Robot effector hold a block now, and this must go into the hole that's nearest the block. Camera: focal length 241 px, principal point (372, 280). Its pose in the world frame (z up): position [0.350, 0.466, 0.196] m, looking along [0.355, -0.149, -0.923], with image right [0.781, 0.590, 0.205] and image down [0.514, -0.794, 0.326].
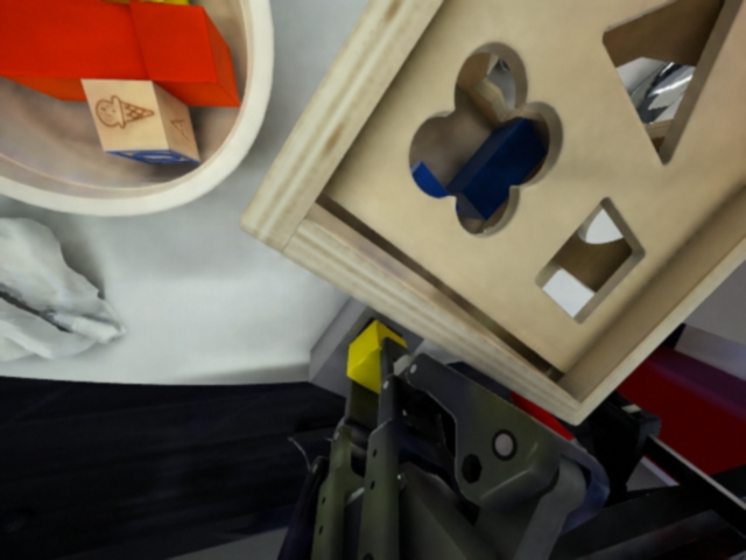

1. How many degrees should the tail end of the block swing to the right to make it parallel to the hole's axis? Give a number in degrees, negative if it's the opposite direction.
10
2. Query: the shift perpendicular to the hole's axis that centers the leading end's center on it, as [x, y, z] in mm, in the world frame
[1.1, -1.8, 0.0]
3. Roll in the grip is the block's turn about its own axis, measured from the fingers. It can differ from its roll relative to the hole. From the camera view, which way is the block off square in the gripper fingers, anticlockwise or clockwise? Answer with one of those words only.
clockwise
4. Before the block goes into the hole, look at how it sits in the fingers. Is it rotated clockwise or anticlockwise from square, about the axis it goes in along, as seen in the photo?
It's rotated clockwise from square.
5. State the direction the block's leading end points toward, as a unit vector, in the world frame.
[0.10, 0.14, -0.98]
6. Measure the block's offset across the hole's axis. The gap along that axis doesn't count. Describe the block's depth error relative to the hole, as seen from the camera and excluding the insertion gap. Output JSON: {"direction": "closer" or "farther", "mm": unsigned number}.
{"direction": "closer", "mm": 2}
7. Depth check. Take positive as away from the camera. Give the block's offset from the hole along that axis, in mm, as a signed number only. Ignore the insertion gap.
-2
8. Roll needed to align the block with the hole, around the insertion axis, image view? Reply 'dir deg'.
ccw 4
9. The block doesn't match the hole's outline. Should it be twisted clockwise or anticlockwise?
anticlockwise
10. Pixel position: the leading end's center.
(377, 343)
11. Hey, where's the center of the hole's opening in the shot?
(375, 341)
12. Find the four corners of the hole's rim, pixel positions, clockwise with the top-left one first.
(371, 316), (403, 334), (379, 364), (346, 348)
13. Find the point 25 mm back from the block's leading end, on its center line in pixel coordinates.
(379, 367)
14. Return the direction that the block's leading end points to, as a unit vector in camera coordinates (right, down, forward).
[-0.04, -0.38, 0.92]
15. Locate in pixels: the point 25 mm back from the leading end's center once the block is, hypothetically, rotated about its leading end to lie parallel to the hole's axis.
(386, 365)
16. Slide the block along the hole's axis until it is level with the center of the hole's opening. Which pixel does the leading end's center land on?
(375, 339)
